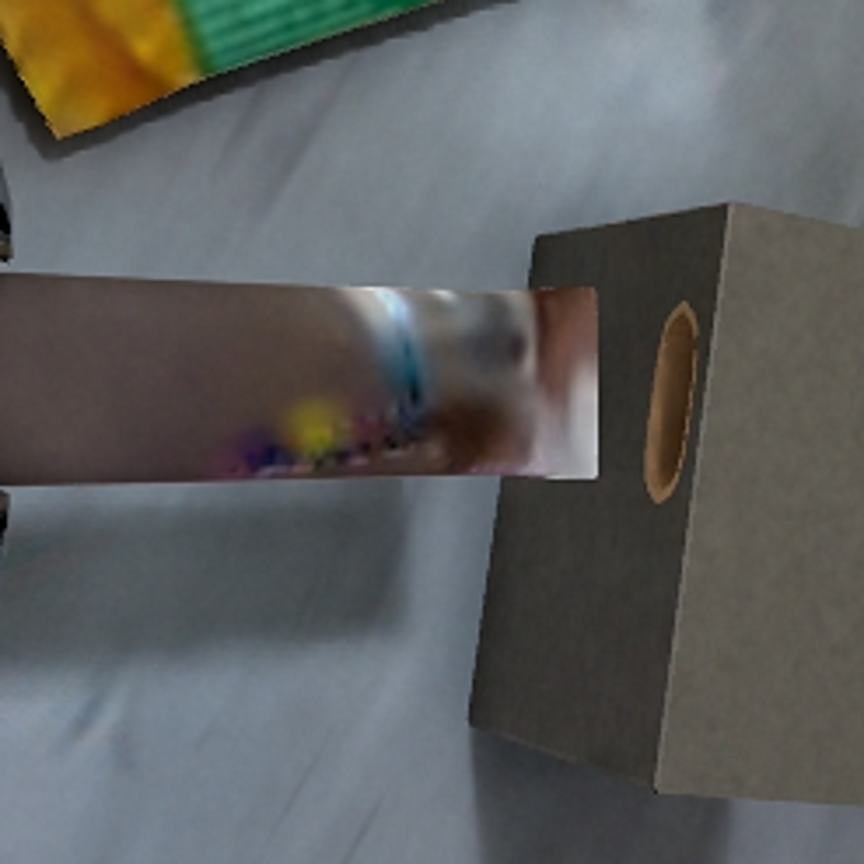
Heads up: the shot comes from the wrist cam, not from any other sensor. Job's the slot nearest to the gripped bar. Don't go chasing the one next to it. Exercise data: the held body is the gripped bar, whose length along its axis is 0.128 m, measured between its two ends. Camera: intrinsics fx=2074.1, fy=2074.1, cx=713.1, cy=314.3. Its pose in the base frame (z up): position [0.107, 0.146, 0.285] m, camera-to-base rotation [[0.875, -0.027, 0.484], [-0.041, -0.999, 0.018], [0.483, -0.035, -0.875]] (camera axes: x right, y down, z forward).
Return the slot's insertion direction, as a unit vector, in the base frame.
[0.98, -0.19, 0.00]
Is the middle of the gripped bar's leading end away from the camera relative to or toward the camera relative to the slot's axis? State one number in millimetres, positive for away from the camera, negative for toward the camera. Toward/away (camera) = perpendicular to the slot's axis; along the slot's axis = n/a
-14.6
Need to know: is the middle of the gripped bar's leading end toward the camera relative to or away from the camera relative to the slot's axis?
toward
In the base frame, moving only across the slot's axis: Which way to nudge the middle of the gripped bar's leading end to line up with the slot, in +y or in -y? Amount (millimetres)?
+y, 0.4 mm
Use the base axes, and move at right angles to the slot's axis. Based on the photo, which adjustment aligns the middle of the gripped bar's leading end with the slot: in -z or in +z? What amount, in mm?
-z, 14.6 mm
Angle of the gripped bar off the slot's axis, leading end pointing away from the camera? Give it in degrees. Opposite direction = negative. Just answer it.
+10.3
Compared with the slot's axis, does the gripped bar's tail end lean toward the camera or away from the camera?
toward
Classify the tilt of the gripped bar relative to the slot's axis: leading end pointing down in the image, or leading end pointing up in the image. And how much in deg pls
up, 7.4 deg
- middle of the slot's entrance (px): [671, 401]
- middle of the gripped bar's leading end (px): [597, 382]
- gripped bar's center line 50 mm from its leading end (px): [194, 379]
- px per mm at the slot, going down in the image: 7.9
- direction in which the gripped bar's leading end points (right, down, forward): [0.78, 0.03, 0.62]
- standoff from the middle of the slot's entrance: 17.6 mm
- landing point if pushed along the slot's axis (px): [727, 404]
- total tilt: 12.7 deg
